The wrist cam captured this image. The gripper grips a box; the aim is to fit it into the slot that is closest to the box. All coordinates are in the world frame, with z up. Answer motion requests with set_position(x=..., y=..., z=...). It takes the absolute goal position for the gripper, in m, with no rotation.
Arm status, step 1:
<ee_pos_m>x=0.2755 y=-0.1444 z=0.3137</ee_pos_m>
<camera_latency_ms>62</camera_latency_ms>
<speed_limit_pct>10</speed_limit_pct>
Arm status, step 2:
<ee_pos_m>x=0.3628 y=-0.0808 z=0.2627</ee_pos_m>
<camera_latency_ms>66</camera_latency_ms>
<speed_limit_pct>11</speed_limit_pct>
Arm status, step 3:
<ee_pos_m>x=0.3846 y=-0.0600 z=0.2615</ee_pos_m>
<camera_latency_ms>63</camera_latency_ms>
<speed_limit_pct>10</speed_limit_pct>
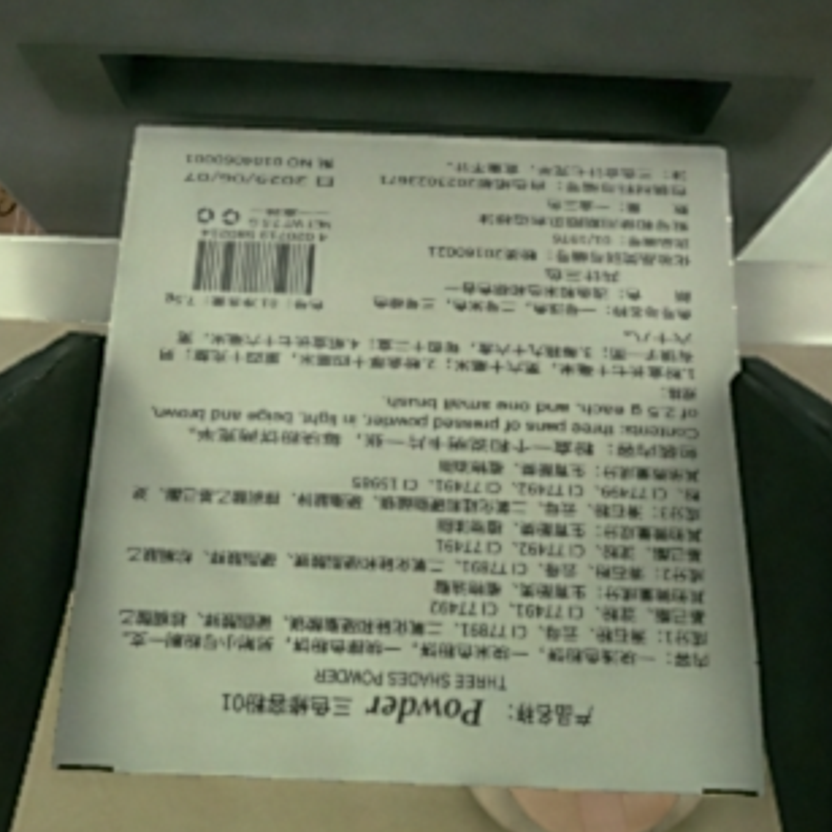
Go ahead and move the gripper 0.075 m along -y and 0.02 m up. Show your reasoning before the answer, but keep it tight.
Now at x=0.3846 y=-0.0600 z=0.2615
Move by x=0.0000 y=-0.0750 z=0.0200
x: 0.3846 + 0.0000 = 0.3846
y: -0.0600 - 0.0750 = -0.1350
z: 0.2615 + 0.0200 = 0.2815
=> set_position(x=0.3846, y=-0.1350, z=0.2815)

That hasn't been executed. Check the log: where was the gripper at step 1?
x=0.2755 y=-0.1444 z=0.3137

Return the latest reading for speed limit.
10%
